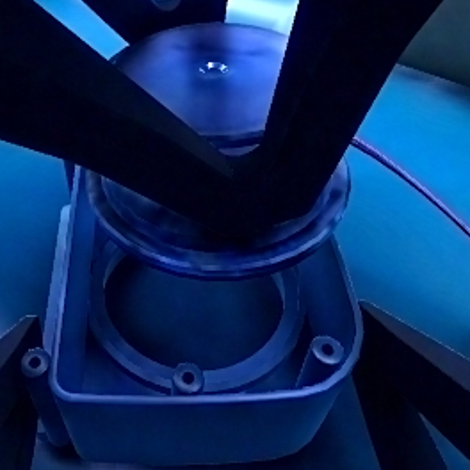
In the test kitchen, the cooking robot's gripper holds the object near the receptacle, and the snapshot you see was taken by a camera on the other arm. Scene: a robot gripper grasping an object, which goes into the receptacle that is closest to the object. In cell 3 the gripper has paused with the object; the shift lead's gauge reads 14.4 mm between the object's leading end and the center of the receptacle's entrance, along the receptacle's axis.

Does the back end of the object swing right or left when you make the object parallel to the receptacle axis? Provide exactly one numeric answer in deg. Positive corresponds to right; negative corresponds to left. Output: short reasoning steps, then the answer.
Lower end at (213, 176)
20 mm back along its center line: (213, 97)
If it were straight, that would be at (218, 99)
The difference has a component of 4.9 px left
At about 5.47 px/mm, that's 4.9 / 5.47 = 0.9 mm
Its back end leans asin(0.9 / 20) = 3° that way, so its lower end points right
Final answer: 3
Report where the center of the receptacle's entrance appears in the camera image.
(197, 222)
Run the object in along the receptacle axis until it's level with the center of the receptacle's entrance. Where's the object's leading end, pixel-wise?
(210, 221)
